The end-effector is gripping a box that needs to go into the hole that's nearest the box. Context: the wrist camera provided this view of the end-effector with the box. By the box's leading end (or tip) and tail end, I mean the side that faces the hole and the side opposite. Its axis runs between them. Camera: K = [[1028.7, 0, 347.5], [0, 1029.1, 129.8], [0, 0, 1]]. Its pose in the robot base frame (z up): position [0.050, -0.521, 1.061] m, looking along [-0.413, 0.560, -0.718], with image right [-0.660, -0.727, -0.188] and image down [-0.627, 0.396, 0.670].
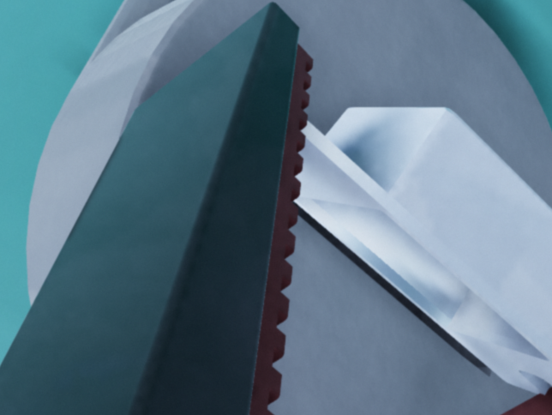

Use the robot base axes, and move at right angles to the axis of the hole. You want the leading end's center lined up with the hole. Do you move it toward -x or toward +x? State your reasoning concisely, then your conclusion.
Move toward the bottom of the picture ≈ 2.1 mm, along [-0.68, 0.22, 0.70]
Move away from the viewer ≈ 18.9 mm, along [-0.74, -0.20, -0.64]
x: 2.1 × -0.68 + 18.9 × -0.74 = -15.4 mm
Answer: -x

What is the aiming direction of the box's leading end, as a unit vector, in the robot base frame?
[-0.01, 0.87, -0.49]

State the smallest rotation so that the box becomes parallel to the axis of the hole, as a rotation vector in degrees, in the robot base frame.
[12, 0, -1]

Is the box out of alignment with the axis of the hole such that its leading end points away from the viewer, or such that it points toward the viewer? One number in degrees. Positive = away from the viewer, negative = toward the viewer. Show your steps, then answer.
Leading end at (392, 223)
20 mm back along its center line: (486, 232)
If it were straight, that would be at (501, 205)
The difference has a component of 16.9 px toward the viewer
At about 5.52 px/mm, that's 16.9 / 5.52 = 3.1 mm
Its tail end leans asin(3.1 / 20) = 9° that way, so its leading end points away from the viewer
Answer: +9

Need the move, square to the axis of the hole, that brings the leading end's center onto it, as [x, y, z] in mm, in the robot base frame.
[-15.3, -3.4, -10.7]

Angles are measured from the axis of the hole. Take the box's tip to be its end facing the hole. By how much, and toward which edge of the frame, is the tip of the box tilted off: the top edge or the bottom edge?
8° toward the top edge

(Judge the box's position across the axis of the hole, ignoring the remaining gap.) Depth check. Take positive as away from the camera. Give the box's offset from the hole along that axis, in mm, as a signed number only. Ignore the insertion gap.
-18.9

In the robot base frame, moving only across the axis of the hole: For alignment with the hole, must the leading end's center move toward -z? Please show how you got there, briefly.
Move toward the bottom of the picture ≈ 2.1 mm, along [-0.68, 0.22, 0.70]
Move away from the viewer ≈ 18.9 mm, along [-0.74, -0.20, -0.64]
z: 2.1 × 0.7 + 18.9 × -0.64 = -10.6 mm
Answer: Yes
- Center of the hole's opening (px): (389, 237)
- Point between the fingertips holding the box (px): (404, 247)
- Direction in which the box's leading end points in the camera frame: [-0.53, 0.02, 0.85]
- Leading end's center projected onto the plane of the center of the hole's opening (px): (297, 238)
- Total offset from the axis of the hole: 19.0 mm
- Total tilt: 12°
